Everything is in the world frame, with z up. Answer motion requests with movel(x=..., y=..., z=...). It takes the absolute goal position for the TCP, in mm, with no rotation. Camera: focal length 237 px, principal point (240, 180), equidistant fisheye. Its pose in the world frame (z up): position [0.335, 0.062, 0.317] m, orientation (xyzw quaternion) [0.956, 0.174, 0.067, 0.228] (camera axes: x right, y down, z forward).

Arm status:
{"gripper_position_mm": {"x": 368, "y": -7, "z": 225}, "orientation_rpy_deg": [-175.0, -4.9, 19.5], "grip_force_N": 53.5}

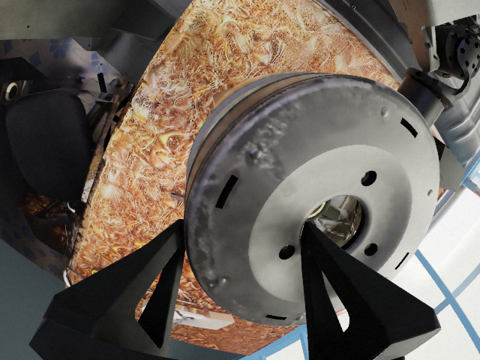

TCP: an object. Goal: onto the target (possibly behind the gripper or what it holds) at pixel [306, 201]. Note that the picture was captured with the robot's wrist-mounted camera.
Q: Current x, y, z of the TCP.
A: {"x": 368, "y": -7, "z": 225}

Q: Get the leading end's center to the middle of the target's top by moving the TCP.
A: movel(x=363, y=-9, z=216)

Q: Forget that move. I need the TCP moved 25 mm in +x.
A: movel(x=393, y=-7, z=225)
